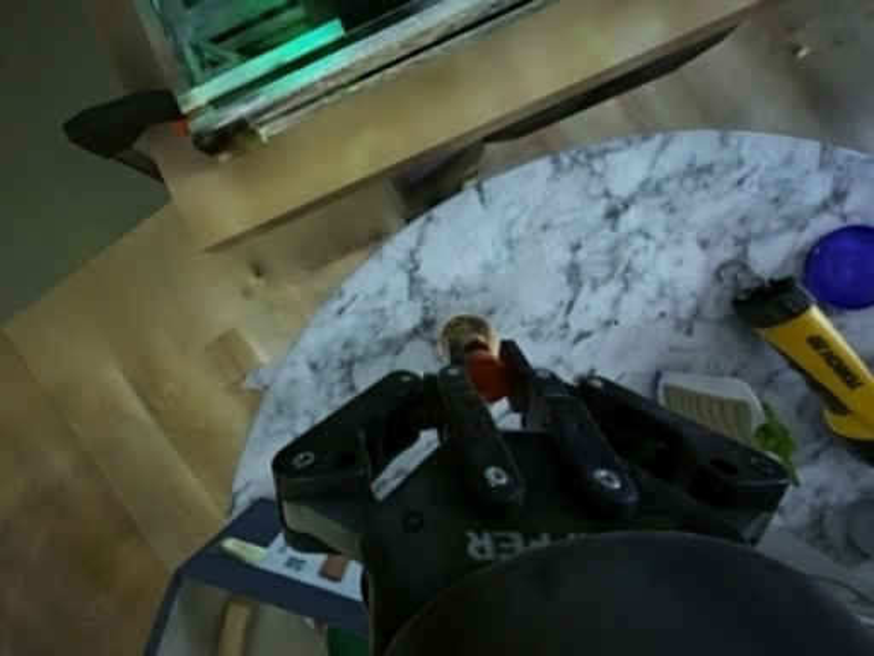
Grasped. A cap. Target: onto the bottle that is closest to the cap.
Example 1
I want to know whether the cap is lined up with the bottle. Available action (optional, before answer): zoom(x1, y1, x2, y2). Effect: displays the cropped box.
zoom(410, 290, 590, 470)
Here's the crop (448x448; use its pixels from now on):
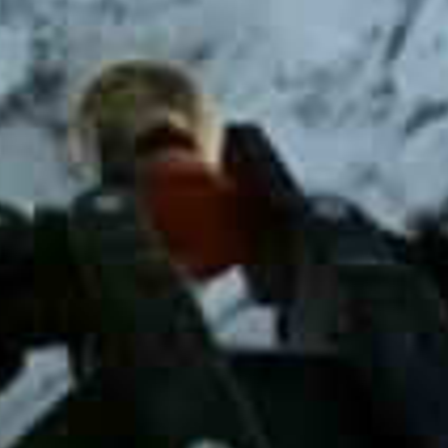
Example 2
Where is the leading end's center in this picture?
(173, 199)
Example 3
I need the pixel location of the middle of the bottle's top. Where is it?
(161, 165)
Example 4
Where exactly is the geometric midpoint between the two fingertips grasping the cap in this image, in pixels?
(170, 163)
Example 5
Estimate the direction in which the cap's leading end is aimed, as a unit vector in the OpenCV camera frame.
[-0.05, -0.20, 0.98]
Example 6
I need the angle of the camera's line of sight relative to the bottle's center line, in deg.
9 degrees
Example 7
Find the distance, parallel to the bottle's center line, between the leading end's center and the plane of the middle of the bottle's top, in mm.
Can't tell exactly from nearly end-on: about 0 to 19 mm. A look from the side would settle it.
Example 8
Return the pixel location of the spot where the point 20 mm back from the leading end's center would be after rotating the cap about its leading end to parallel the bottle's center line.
(182, 219)
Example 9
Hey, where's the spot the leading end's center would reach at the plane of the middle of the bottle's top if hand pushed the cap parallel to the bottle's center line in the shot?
(169, 190)
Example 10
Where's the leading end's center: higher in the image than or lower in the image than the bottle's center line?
Lower
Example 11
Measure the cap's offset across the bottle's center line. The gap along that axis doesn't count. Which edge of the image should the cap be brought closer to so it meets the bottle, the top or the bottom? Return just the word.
top
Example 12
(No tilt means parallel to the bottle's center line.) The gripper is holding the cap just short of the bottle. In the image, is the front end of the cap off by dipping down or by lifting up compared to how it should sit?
up
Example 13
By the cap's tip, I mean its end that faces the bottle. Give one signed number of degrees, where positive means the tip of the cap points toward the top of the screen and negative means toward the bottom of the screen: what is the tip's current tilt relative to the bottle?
9
